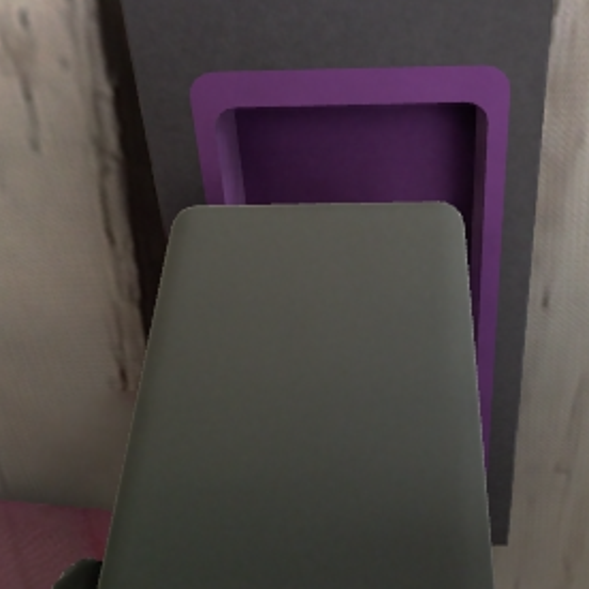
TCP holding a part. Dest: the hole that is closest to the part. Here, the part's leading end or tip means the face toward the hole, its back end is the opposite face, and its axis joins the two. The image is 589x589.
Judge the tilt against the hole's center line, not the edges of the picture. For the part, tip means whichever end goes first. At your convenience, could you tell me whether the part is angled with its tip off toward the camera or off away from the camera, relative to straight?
Toward

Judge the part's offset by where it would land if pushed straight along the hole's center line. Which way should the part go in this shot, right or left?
It should go right.

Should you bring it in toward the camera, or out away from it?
Out away from it

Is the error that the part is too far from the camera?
No
